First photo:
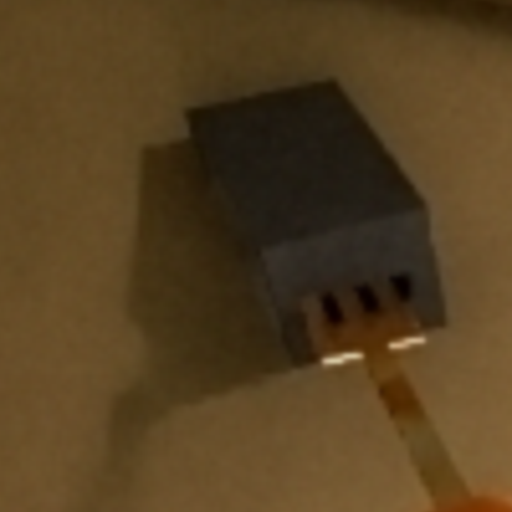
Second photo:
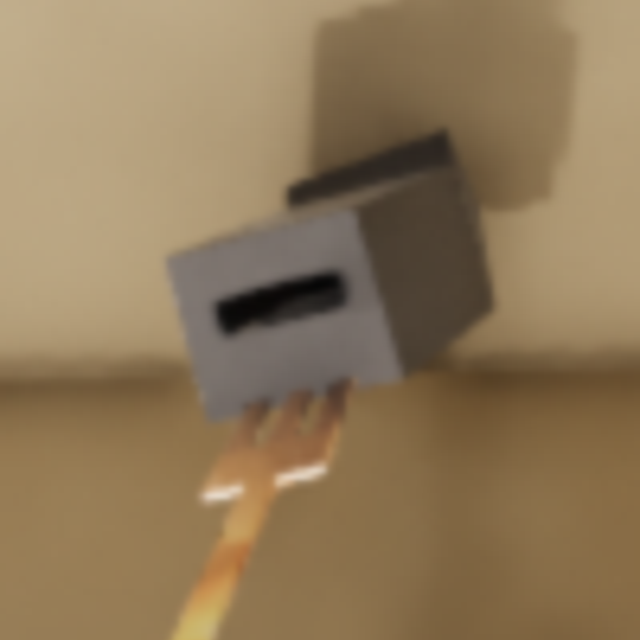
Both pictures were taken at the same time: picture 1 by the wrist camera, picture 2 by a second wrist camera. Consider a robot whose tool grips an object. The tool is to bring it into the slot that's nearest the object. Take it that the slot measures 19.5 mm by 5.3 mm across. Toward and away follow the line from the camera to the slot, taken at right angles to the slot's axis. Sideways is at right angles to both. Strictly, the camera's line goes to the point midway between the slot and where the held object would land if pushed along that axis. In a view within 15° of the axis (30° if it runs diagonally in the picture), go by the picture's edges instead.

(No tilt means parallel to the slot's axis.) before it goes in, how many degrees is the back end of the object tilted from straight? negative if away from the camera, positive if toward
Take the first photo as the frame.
+13.6°
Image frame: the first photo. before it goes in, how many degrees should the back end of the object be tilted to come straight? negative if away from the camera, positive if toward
-13.6°
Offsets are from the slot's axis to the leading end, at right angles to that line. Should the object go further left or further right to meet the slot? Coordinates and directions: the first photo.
right
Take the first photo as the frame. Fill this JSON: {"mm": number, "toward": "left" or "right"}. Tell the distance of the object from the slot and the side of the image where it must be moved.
{"mm": 2, "toward": "right"}
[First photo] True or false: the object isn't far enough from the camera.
True
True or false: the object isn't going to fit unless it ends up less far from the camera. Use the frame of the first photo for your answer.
False
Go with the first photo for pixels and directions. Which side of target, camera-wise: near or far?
Near.
